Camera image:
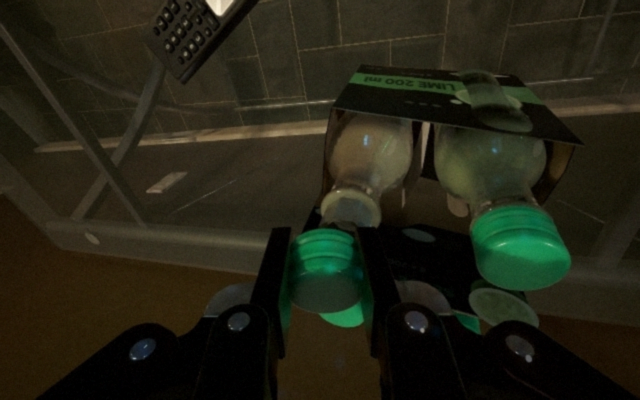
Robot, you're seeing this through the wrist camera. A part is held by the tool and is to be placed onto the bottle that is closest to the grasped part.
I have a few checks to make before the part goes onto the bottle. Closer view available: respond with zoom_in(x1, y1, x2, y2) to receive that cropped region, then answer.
zoom_in(260, 190, 390, 320)
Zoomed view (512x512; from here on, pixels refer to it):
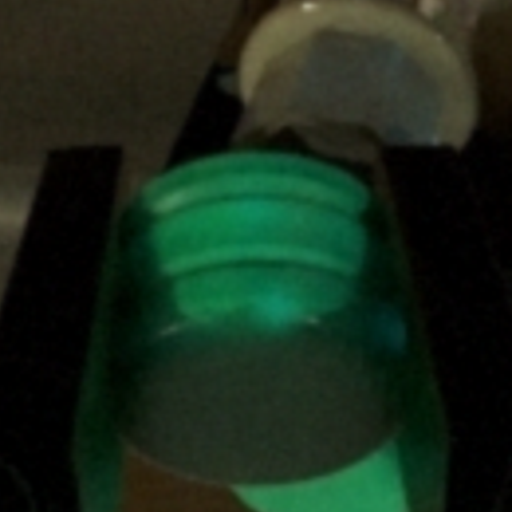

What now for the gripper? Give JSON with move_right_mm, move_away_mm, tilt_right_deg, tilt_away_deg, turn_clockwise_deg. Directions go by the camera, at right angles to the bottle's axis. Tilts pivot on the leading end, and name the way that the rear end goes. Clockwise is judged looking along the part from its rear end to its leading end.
{"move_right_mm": 4.5, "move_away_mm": 1.5, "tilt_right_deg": -16, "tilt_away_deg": 2, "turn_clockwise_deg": 0}
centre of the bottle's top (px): x=323, y=190
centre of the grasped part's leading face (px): x=254, y=247
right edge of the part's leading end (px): x=390, y=264
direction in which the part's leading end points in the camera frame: [0.01, -0.64, 0.77]
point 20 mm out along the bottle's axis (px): x=272, y=353
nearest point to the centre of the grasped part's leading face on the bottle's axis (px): x=297, y=273
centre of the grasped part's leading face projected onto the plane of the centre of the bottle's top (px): x=283, y=165
